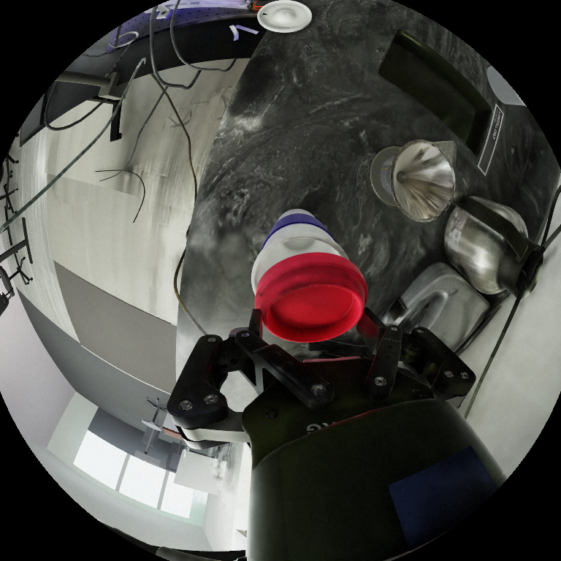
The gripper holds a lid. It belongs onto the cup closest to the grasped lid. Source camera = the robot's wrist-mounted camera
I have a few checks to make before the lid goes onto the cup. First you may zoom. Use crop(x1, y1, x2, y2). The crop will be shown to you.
crop(200, 230, 390, 420)
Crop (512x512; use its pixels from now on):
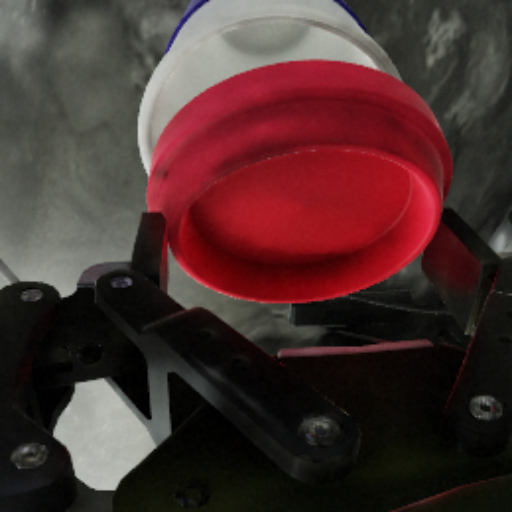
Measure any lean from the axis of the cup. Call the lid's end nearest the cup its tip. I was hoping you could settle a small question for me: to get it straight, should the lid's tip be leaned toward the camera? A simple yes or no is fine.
No
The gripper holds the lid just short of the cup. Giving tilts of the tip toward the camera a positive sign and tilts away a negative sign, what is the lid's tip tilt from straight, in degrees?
+15°
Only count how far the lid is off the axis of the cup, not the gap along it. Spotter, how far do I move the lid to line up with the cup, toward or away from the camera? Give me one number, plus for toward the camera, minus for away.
+5.0 mm
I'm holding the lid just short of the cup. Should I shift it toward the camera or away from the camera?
I should shift it toward the camera.
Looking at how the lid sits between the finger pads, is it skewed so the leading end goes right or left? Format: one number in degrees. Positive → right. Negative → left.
0
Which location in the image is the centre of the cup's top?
x=276, y=144
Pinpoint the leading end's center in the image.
x=298, y=177
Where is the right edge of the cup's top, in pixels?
x=413, y=127
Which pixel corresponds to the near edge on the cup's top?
x=258, y=10
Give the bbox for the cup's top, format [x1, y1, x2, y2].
[137, 11, 412, 247]
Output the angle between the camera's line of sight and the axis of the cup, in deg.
31°
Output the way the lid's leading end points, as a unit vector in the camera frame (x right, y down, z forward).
[-0.02, -0.71, 0.71]
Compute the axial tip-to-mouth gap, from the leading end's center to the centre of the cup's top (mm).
12.6 mm
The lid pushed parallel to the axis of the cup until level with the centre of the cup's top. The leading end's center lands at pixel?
x=295, y=154
